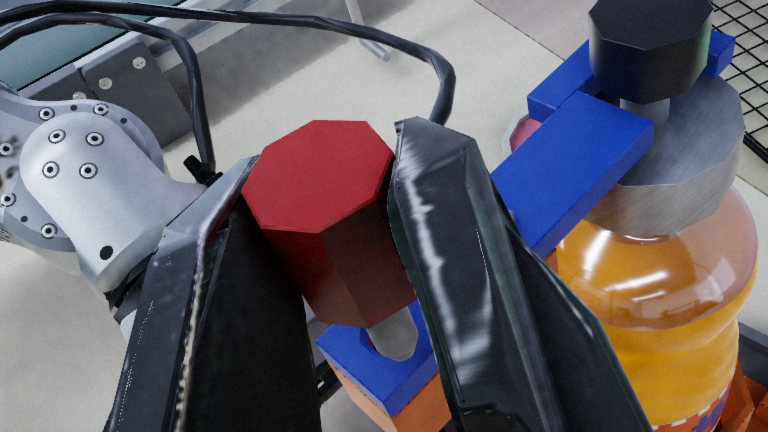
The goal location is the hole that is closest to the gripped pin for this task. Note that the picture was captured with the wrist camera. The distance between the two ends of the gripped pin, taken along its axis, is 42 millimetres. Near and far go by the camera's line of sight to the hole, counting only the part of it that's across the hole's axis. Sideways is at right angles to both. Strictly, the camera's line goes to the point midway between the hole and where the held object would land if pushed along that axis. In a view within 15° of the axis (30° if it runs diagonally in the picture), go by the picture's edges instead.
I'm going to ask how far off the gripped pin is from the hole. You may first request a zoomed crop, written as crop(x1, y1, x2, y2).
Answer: crop(290, 202, 520, 432)
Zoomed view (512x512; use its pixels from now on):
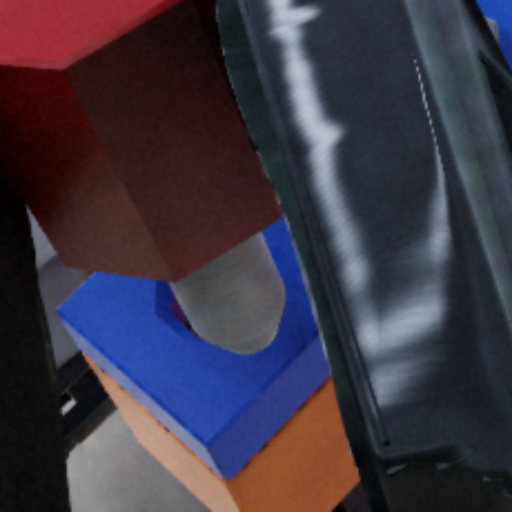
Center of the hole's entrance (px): [219, 283]
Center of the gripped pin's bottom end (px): [249, 329]
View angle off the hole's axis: 33°
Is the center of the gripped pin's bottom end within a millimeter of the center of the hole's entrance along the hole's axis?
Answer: No
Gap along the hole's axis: 5.2 mm
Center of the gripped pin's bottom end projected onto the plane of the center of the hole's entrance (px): [265, 363]
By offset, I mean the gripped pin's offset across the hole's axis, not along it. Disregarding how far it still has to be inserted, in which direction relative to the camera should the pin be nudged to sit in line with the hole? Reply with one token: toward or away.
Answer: away
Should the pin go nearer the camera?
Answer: No
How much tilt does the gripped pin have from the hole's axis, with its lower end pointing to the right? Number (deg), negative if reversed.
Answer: +1
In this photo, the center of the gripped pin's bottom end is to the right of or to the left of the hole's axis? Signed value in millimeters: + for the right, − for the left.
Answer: +0.6
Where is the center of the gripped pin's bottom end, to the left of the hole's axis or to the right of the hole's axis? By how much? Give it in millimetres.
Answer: 0.6 mm right
